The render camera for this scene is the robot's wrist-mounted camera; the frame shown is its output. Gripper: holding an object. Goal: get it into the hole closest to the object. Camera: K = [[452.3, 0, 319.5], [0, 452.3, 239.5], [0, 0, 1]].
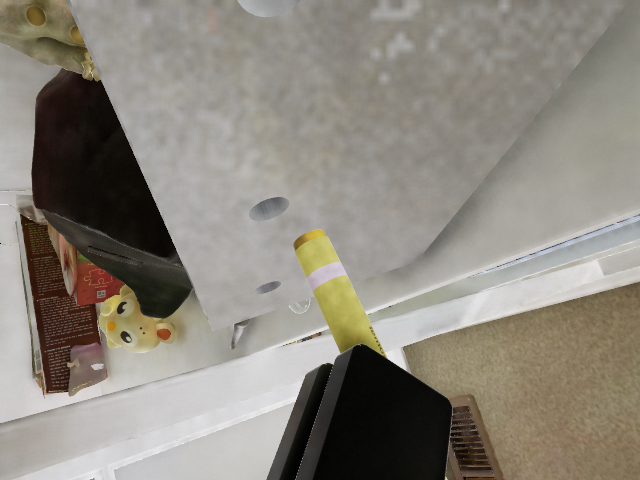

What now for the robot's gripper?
Tilt the object's tail end 3 degrees left, pivoting on its leading end. Move the object 5.5 mm left. Then guide it straight in.

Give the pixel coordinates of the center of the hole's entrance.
(269, 209)

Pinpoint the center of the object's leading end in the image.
(308, 237)

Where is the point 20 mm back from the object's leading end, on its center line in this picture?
(348, 324)

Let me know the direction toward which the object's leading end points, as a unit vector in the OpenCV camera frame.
[-0.41, -0.85, 0.32]

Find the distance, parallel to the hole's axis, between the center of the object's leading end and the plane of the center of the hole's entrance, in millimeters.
9.5 mm

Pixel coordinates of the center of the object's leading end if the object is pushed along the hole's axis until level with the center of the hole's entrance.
(292, 200)
